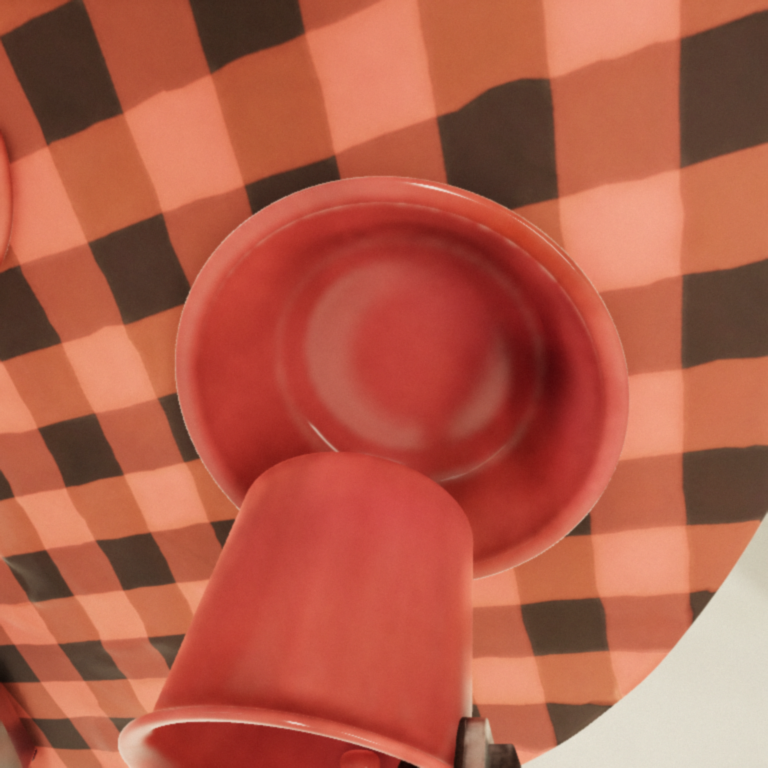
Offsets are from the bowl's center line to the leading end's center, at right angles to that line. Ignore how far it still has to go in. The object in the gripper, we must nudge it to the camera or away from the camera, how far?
To the camera, 32.5 mm.
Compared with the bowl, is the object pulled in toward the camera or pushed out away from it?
Pushed out
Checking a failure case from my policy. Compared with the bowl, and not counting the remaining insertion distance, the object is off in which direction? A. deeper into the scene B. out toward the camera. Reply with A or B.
A
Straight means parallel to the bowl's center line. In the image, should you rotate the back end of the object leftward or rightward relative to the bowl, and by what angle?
Leftward, 6°
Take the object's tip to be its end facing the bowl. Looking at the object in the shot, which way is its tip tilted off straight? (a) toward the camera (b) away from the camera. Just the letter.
a
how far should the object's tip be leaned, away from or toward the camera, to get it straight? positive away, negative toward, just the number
+12°
